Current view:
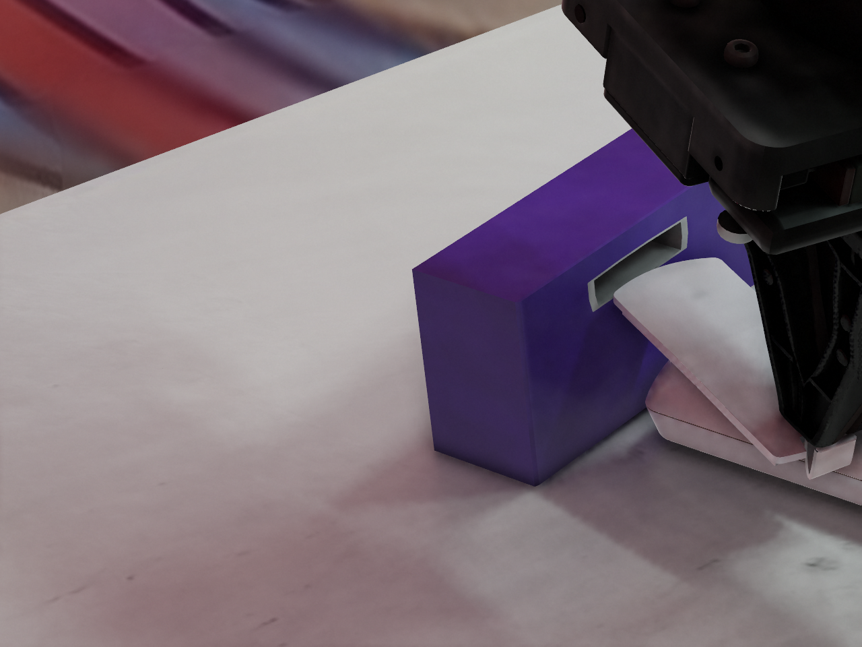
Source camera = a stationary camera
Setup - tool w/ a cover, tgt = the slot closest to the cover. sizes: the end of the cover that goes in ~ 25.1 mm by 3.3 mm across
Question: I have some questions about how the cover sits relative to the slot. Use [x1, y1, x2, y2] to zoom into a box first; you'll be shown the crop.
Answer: [412, 100, 862, 550]
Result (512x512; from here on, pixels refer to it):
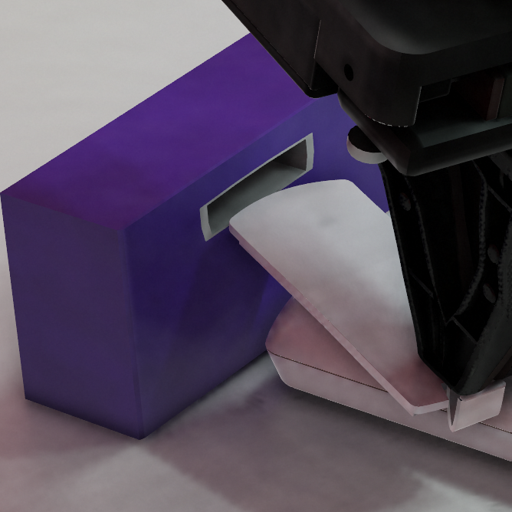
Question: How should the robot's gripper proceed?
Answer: Tilt the cover's rear end 20 degrees up in the image and 11 degrees farther from the camera, pivoting on its leading end. Then push it straight in.
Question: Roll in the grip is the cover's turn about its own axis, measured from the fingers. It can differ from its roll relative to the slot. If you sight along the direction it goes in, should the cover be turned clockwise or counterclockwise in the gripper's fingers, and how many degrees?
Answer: Clockwise, 3 degrees
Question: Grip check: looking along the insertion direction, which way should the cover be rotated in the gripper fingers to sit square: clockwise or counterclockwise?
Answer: Clockwise
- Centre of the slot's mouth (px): (258, 186)
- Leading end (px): (279, 196)
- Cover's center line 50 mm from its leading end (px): (440, 352)
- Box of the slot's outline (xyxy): [206, 137, 308, 236]
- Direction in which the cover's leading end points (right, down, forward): [-0.49, -0.53, 0.69]
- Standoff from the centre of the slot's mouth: 5.1 mm
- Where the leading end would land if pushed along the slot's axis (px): (256, 189)
